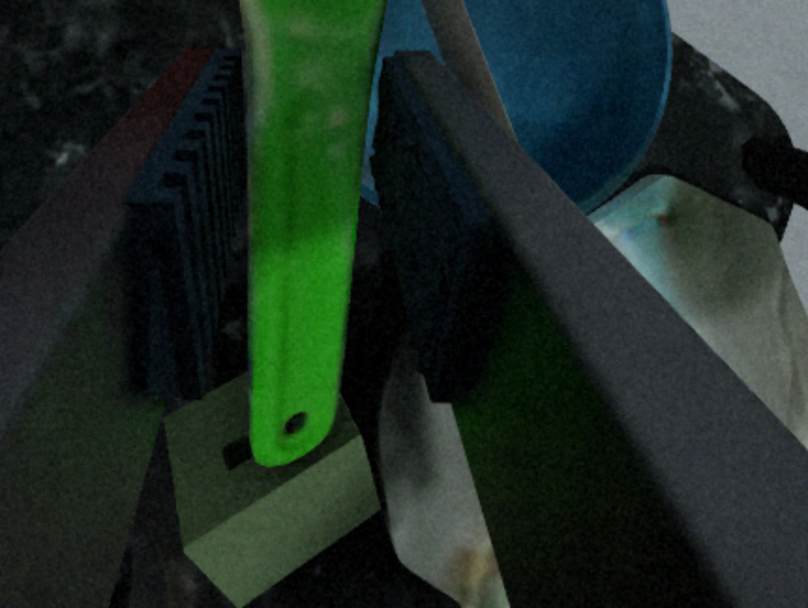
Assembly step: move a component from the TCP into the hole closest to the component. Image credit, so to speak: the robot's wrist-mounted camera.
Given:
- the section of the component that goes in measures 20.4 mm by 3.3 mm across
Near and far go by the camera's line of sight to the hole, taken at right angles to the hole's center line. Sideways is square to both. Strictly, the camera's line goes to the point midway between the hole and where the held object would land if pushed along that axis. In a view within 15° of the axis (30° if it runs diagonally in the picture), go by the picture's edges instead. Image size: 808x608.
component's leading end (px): (293, 453)
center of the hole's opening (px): (268, 433)
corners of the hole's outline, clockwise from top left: (220, 448), (307, 397), (316, 418), (226, 472)
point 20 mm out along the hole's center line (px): (246, 387)
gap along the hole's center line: 2.8 mm
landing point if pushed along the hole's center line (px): (296, 458)
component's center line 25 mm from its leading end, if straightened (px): (266, 393)
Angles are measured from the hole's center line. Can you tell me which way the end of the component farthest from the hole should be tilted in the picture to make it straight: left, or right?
Left
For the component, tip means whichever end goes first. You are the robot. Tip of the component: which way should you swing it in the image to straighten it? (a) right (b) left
a
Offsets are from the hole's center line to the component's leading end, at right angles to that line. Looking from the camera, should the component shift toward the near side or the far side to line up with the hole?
Far side
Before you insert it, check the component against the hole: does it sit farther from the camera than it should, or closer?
Closer
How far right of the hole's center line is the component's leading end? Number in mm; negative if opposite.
+3.0
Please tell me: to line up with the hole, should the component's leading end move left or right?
left
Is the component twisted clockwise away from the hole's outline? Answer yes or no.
No
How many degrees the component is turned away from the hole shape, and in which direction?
3.3° counterclockwise
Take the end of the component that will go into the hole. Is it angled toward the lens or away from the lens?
Toward the lens
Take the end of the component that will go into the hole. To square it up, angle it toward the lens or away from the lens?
Away from the lens
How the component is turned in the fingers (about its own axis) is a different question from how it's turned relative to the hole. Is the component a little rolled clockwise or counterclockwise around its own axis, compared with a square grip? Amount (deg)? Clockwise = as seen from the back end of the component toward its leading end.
counterclockwise, 26.5 degrees
